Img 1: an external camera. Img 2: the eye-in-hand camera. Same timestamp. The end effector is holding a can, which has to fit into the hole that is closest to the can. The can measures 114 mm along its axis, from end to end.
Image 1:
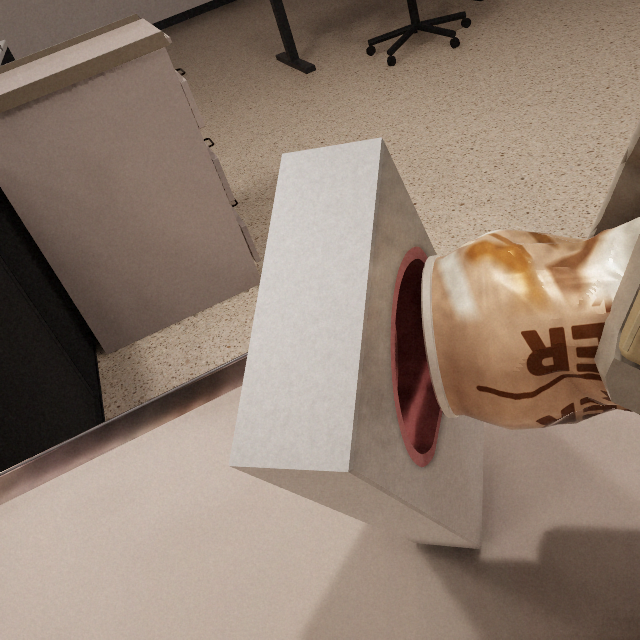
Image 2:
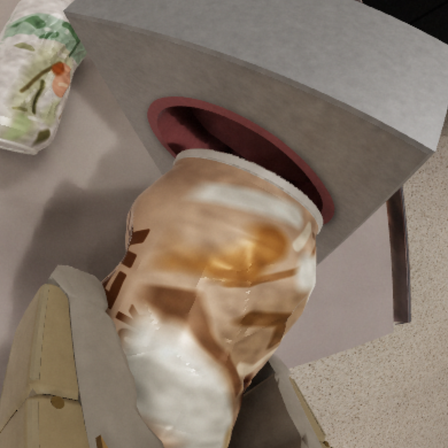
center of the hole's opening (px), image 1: [422, 355]
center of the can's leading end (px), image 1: [440, 336]
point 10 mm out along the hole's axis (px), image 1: [452, 354]
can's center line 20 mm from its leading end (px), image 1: [500, 329]
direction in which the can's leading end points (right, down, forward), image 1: [-0.93, 0.12, 0.36]
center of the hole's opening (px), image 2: [235, 169]
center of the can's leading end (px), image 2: [248, 193]
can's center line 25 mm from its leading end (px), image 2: [216, 259]
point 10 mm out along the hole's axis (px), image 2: [221, 193]
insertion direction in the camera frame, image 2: [0.50, -0.85, 0.19]
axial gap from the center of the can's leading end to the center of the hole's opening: 5.0 mm
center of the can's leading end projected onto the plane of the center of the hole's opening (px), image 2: [255, 181]
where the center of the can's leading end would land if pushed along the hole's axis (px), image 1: [425, 337]

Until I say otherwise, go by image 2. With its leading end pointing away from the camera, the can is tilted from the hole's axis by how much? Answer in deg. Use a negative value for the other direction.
1

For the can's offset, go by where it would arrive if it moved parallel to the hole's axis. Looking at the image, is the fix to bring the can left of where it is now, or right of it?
The fix is to bring it left.

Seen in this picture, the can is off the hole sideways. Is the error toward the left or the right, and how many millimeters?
Toward the right, 7.9 mm

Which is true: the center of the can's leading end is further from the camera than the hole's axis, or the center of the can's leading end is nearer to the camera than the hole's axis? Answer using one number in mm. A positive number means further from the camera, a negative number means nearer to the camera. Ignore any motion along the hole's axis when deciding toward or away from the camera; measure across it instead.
0.6

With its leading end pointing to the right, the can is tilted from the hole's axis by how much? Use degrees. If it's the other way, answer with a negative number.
-5

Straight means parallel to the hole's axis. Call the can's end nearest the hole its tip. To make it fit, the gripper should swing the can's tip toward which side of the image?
Right

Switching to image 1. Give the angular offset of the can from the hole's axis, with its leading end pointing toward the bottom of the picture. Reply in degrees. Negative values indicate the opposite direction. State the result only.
4
